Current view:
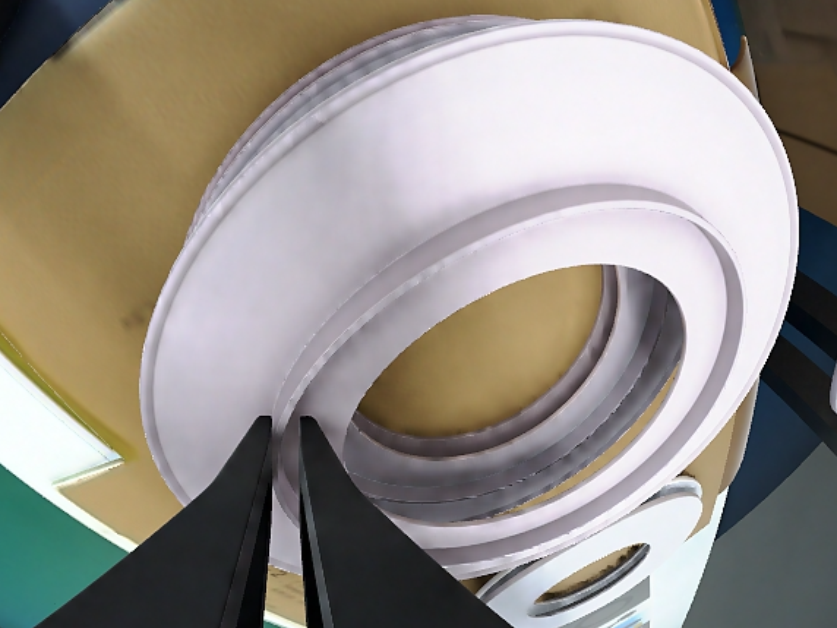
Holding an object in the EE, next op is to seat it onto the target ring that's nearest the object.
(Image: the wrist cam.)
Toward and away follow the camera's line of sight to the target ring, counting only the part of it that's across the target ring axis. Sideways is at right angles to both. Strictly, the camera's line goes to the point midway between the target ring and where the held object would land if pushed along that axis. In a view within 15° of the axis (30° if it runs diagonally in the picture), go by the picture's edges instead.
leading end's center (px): (529, 423)
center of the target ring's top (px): (502, 368)
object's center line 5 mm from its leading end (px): (535, 437)
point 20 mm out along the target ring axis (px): (530, 411)
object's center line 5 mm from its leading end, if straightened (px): (536, 436)
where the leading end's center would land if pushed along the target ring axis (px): (496, 370)

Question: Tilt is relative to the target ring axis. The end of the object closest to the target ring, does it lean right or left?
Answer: It leans right.

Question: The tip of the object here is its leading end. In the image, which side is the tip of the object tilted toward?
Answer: Right

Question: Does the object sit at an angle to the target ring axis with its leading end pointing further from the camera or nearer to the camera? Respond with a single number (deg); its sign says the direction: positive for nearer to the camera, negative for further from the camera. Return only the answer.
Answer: +2
